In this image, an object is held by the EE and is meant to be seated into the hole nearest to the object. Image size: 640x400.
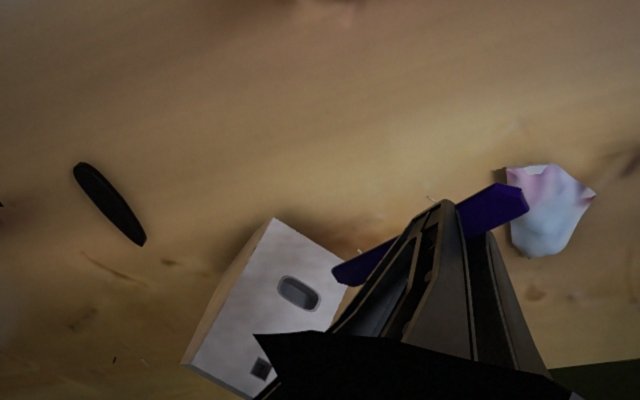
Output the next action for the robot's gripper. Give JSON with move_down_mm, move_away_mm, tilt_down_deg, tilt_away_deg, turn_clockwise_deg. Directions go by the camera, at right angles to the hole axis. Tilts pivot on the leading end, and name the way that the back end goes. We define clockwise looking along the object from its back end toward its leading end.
{"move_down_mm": -0.4, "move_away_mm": -2.9, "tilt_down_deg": 3, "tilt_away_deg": -10, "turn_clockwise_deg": 0}
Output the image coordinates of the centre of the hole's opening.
(299, 293)
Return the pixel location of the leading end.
(340, 279)
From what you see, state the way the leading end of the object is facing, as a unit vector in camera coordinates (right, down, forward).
[-0.49, 0.36, 0.79]
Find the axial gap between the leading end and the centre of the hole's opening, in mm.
33.8 mm
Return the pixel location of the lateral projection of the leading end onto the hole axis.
(332, 281)
